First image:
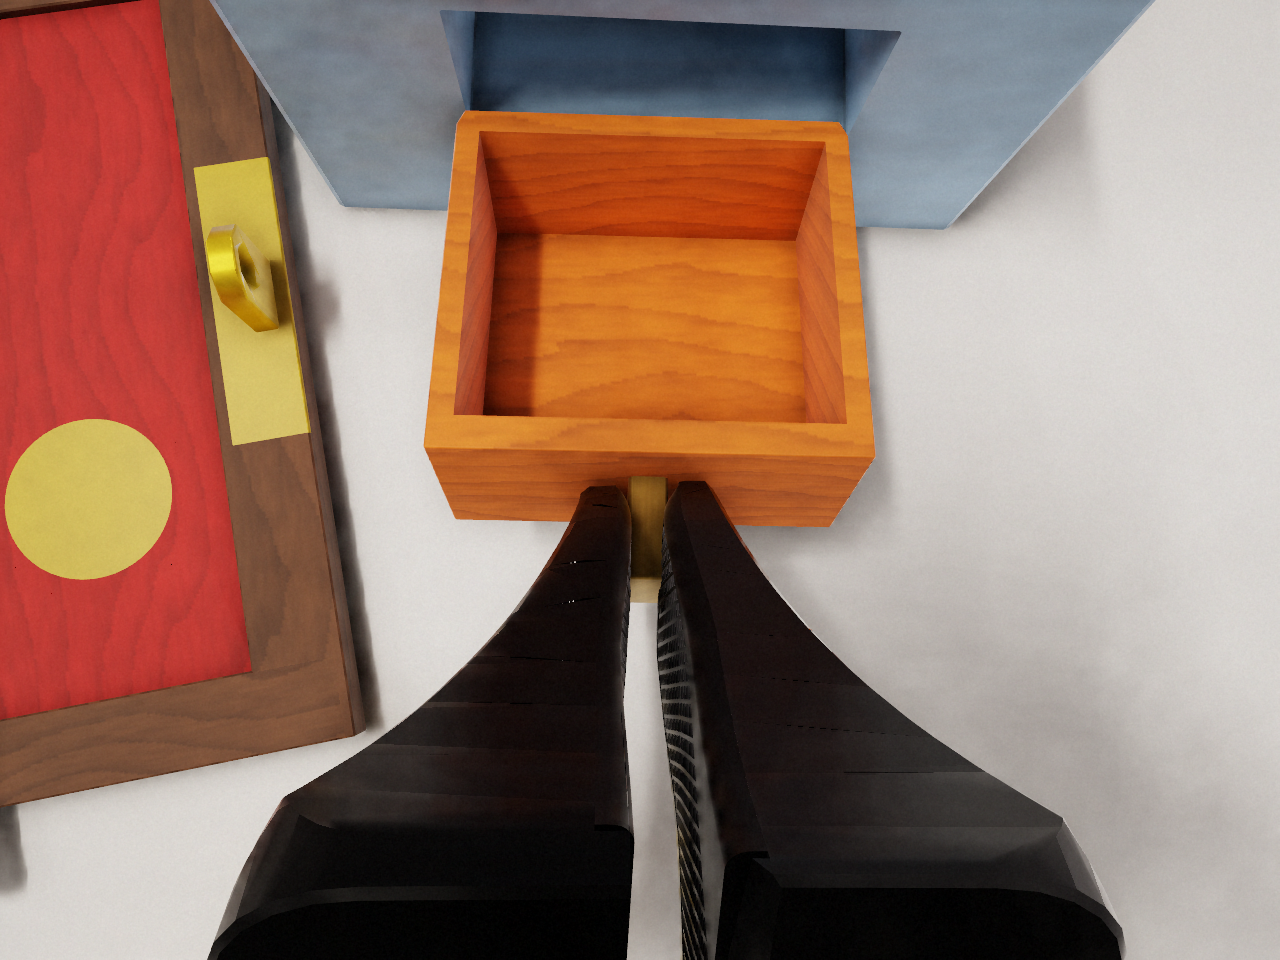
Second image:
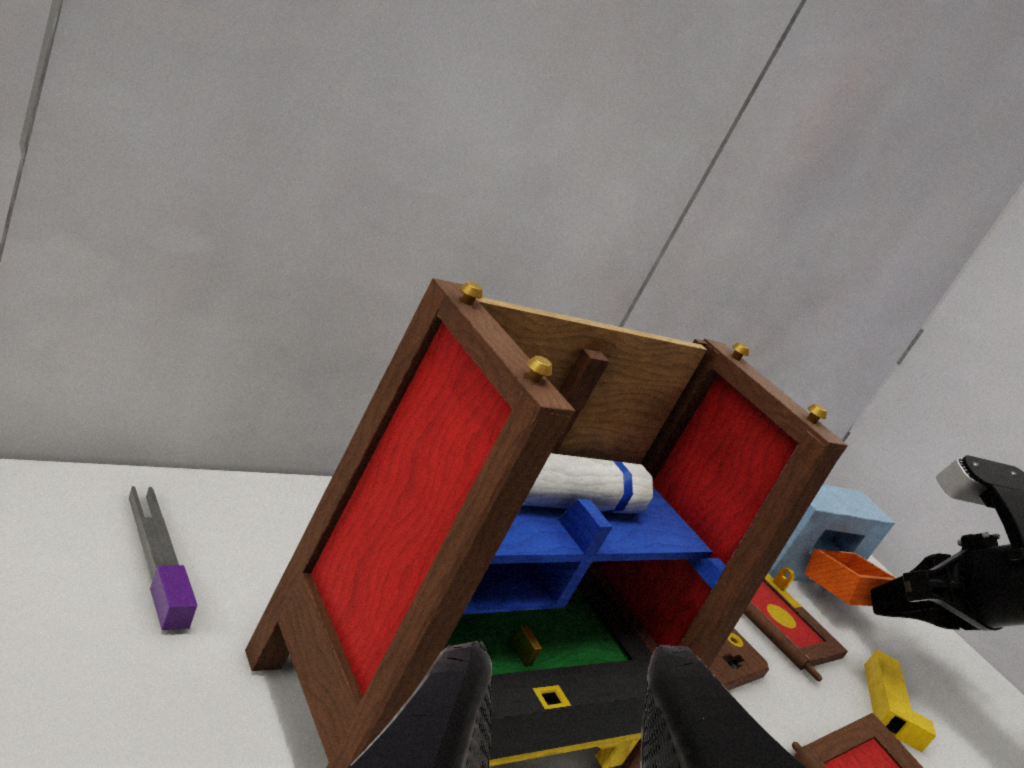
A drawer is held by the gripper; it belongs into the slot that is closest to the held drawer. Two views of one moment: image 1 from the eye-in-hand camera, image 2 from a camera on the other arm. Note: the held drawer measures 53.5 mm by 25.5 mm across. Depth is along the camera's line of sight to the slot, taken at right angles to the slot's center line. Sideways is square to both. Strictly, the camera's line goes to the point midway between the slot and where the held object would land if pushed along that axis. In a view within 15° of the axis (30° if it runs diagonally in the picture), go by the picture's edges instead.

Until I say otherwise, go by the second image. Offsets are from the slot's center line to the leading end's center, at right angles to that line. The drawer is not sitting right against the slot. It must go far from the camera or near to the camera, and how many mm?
Near to the camera, by 6.2 mm.

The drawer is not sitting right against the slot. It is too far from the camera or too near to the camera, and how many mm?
Too far from the camera, by 6.2 mm.

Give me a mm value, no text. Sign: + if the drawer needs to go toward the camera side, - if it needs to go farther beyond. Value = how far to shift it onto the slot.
6.2

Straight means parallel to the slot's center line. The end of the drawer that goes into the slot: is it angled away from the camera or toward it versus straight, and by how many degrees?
Away from the camera, 6°

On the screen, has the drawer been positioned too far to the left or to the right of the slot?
It has been positioned too far to the left.

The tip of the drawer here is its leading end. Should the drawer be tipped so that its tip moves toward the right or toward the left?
Its tip should move toward the right.

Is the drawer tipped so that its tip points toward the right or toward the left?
Its tip points toward the left.
